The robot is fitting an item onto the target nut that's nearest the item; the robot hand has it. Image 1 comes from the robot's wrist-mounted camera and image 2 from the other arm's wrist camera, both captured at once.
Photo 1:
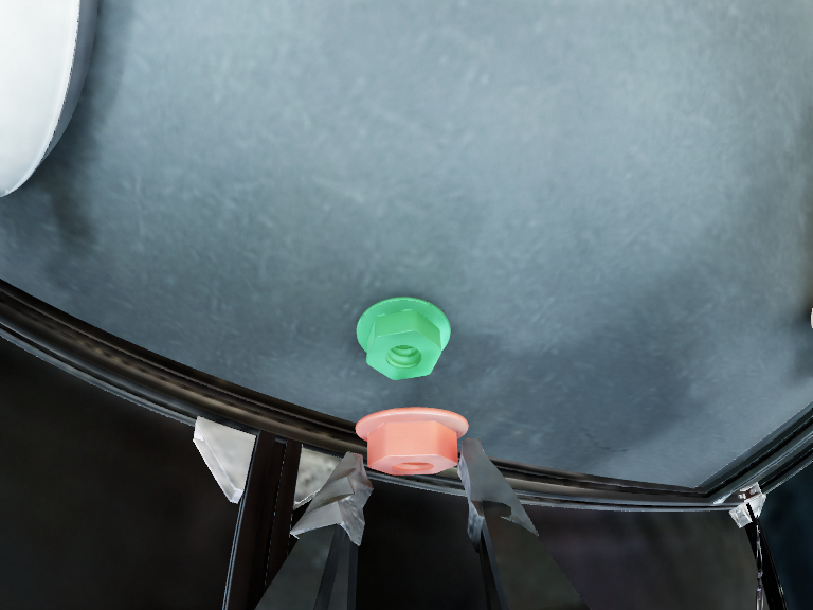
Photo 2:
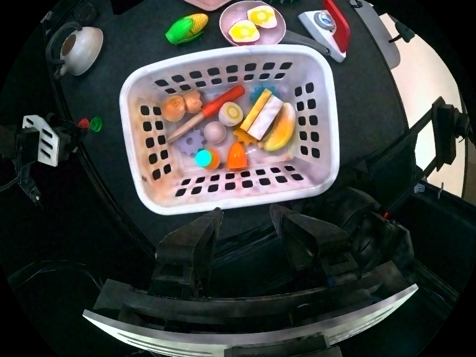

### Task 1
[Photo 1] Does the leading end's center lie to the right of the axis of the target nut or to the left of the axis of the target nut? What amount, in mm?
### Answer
2.4 mm right
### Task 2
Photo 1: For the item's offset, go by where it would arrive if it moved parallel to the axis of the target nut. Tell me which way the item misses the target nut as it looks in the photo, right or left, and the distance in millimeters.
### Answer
Right, 2.4 millimeters
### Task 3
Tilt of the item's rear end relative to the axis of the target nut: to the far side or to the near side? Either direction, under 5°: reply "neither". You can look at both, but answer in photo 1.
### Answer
Far side
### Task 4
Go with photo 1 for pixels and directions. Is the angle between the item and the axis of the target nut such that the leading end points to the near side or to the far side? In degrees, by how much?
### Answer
12° to the near side
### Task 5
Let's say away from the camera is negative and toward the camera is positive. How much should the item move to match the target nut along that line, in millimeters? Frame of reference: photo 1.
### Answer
+2.1 mm
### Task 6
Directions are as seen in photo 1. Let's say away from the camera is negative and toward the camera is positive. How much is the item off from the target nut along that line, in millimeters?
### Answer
-2.1 mm
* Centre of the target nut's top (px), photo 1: (403, 358)
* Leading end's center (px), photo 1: (411, 426)
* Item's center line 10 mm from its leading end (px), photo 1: (412, 458)
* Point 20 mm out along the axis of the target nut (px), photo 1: (403, 405)
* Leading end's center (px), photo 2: (85, 126)
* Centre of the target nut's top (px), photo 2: (93, 124)
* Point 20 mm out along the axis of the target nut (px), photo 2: (87, 124)
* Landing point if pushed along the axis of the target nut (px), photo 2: (93, 125)
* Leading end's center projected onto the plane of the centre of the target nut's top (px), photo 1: (410, 361)
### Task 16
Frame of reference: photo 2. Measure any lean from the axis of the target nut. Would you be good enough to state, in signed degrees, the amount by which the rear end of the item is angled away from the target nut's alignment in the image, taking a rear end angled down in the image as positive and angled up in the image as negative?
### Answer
+12°
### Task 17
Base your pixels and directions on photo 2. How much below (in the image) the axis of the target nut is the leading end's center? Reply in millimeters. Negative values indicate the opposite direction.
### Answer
2.9
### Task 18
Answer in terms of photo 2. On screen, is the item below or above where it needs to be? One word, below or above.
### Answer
below
